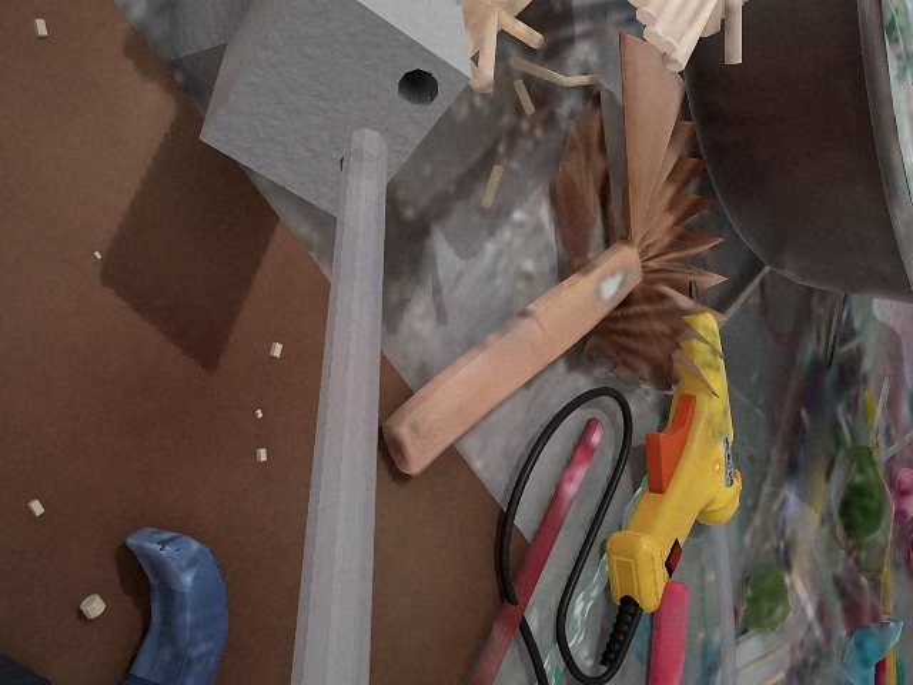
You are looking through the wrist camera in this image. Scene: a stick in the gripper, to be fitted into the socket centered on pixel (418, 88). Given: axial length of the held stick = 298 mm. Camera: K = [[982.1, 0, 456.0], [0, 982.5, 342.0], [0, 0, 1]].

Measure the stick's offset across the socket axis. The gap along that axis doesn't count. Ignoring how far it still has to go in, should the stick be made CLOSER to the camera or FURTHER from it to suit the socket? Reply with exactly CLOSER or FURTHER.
FURTHER
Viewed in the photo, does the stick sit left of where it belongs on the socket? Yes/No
Yes
